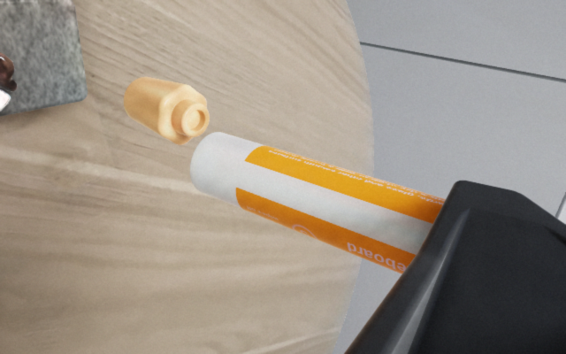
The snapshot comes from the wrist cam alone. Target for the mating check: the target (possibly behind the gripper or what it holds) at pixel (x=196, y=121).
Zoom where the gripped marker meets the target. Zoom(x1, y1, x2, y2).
zoom(110, 0, 360, 250)
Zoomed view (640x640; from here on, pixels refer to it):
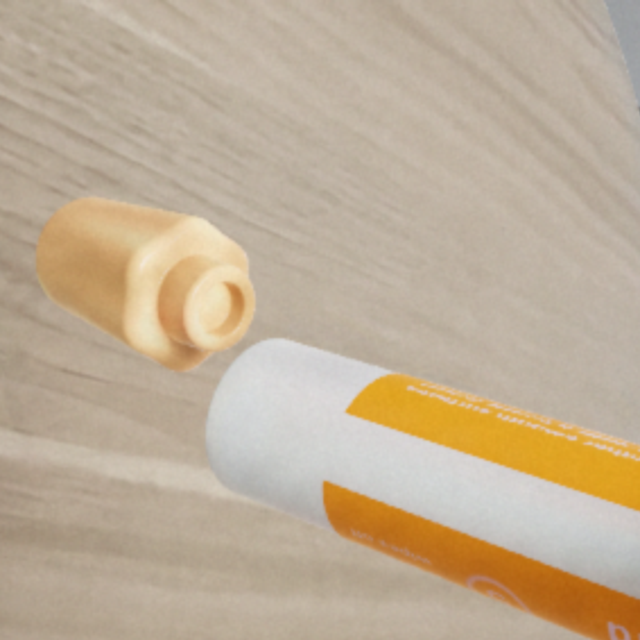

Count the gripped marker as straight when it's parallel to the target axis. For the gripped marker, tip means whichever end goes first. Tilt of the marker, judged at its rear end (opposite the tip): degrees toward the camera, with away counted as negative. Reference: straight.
-3.8°

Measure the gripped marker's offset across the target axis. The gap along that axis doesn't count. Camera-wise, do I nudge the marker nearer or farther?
farther

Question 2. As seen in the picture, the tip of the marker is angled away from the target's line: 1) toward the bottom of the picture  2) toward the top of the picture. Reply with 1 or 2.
1
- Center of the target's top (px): (223, 310)
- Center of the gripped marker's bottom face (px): (263, 416)
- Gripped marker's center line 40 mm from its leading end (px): (582, 530)
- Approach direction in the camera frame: [-0.75, -0.33, 0.58]
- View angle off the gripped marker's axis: 49.4°
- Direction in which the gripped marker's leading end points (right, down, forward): [-0.81, -0.27, 0.52]
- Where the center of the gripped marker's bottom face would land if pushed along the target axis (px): (168, 371)
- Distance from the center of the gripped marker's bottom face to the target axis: 10.1 mm
